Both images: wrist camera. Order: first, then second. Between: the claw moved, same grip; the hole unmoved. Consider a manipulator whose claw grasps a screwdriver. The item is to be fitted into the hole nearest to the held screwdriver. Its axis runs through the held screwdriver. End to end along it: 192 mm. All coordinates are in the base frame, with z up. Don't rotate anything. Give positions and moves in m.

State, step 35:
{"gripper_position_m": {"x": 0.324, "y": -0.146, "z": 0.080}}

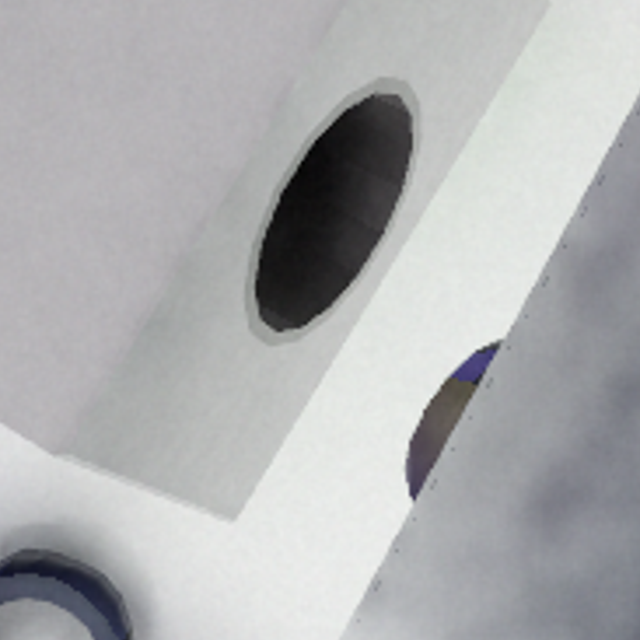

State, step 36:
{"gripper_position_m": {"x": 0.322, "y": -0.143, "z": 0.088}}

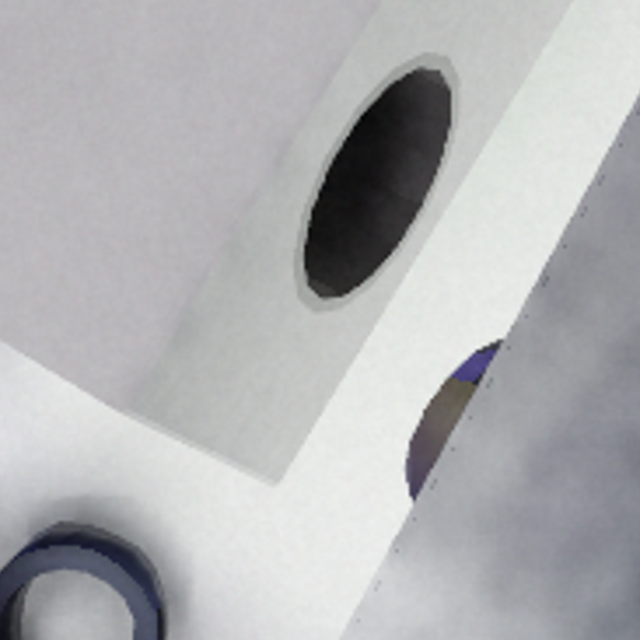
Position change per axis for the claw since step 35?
{"x": -0.002, "y": 0.003, "z": 0.008}

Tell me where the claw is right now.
{"x": 0.322, "y": -0.143, "z": 0.088}
